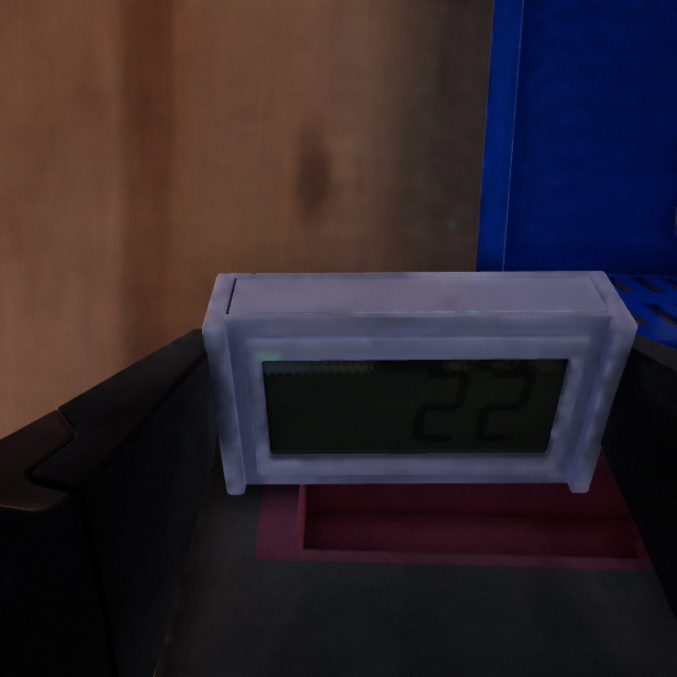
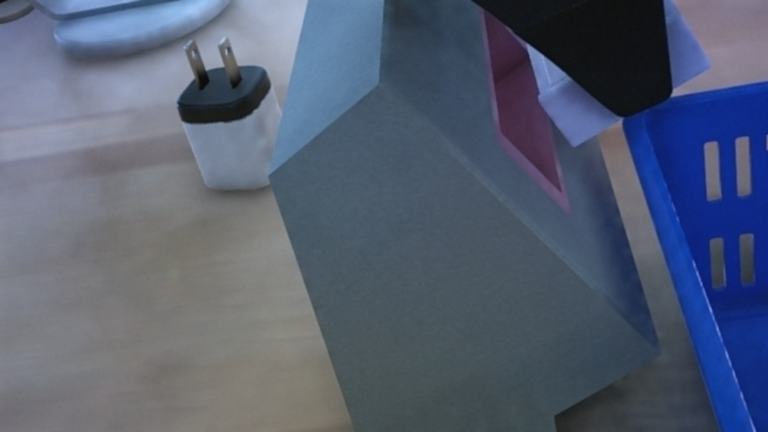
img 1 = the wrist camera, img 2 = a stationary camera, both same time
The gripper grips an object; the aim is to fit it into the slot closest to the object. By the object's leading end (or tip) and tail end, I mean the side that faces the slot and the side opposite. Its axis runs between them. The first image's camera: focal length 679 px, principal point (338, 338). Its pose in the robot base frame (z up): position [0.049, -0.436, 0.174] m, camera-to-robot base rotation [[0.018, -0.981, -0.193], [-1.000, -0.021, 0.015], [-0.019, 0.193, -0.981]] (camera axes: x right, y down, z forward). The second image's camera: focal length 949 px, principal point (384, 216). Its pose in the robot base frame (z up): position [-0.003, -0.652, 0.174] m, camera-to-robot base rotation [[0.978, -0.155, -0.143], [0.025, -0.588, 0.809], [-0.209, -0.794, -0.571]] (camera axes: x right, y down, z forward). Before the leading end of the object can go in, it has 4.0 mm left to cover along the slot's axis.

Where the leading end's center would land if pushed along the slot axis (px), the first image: (402, 476)
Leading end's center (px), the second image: (538, 63)
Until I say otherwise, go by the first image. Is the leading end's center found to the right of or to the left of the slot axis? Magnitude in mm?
14.7 mm left
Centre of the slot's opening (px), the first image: (486, 500)
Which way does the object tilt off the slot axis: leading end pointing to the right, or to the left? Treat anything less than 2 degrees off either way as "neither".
Right
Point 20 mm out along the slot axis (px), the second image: (590, 33)
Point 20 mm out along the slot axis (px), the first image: (507, 422)
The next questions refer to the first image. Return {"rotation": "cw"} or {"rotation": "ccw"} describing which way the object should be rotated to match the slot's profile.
{"rotation": "cw"}
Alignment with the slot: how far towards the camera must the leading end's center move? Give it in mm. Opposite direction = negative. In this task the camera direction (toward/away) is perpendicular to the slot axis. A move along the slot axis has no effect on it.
1.1
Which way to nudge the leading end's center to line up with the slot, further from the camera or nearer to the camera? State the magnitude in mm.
1.1 mm nearer
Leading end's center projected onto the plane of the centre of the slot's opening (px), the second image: (524, 73)
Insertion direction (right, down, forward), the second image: [-0.73, 0.54, 0.42]
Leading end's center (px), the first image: (403, 462)
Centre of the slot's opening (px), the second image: (518, 88)
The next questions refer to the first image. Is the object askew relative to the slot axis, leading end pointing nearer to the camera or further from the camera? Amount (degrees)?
6 degrees nearer
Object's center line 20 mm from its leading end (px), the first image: (410, 369)
